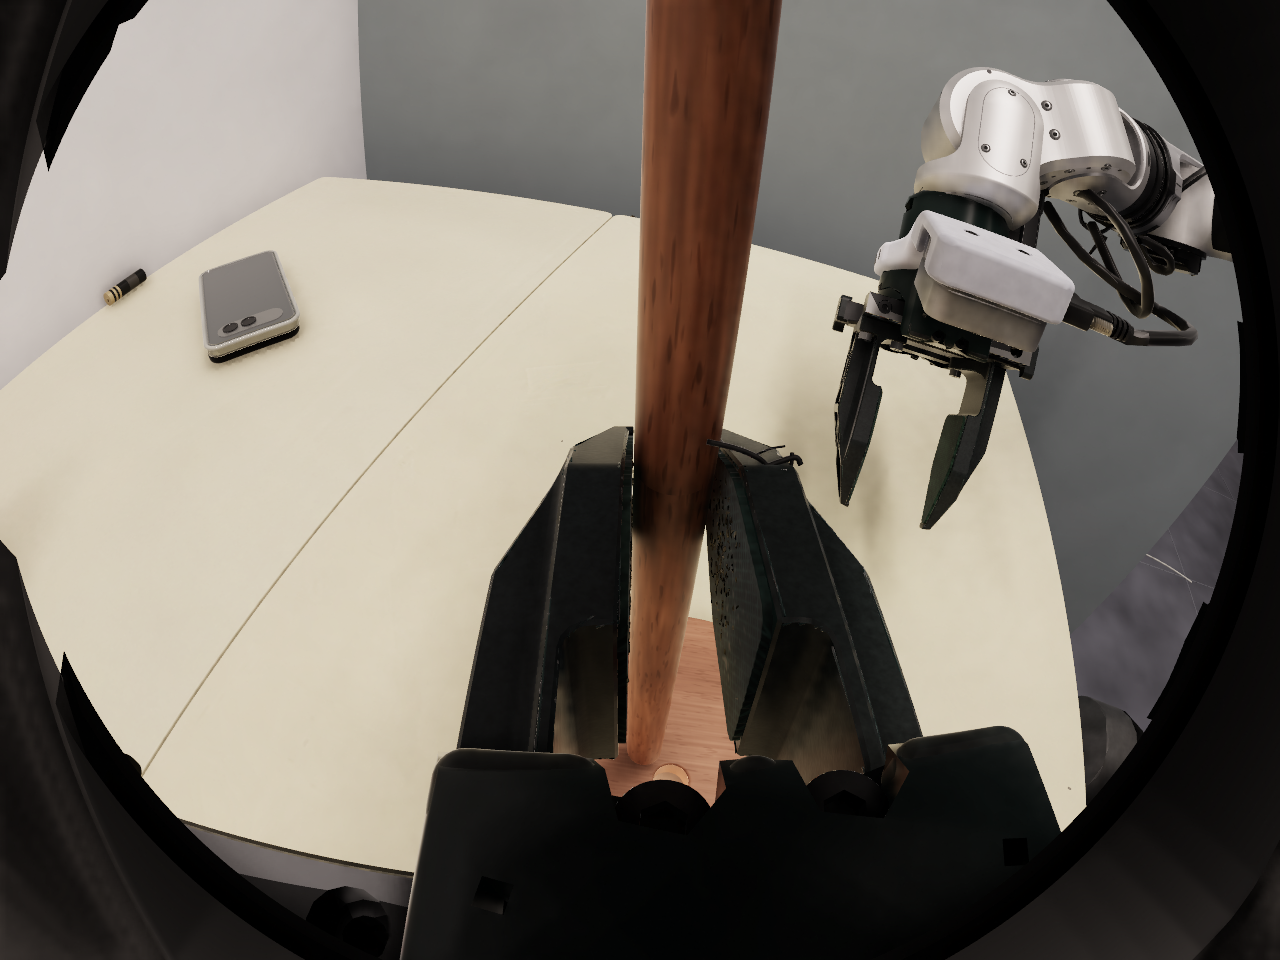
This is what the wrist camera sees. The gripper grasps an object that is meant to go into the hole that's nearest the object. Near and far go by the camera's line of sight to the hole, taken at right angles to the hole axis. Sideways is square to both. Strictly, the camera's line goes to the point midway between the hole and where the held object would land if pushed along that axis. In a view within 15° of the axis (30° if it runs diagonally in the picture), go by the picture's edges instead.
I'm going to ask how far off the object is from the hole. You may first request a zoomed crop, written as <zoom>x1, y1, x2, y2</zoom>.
<zoom>580, 660, 730, 810</zoom>
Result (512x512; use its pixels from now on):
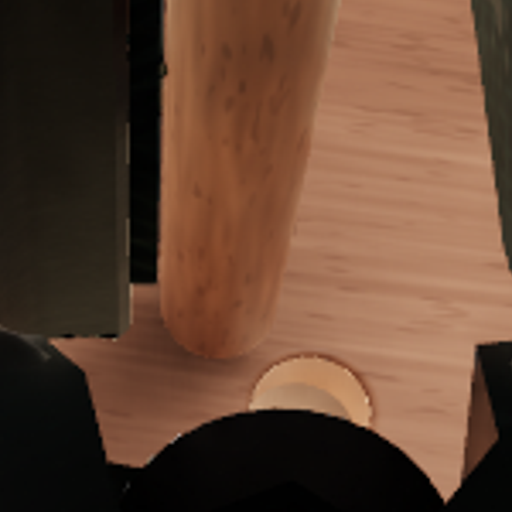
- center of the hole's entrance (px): [311, 409]
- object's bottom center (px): [218, 305]
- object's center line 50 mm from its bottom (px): [237, 148]
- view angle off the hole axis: 19 degrees
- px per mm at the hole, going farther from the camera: 8.8
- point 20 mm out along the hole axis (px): [342, 349]
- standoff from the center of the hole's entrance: 0.60 cm
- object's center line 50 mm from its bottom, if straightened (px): [285, 102]
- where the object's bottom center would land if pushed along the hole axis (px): [212, 324]
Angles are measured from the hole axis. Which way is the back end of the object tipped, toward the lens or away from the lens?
Toward the lens
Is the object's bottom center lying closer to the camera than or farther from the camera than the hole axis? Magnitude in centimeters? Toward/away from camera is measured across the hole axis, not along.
farther, 0.50 cm
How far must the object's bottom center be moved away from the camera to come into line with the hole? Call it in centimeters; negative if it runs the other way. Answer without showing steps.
-0.50
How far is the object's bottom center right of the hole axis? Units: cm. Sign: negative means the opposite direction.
-1.32
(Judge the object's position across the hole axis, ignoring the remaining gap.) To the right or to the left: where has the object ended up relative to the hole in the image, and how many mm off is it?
To the left, 13.2 mm
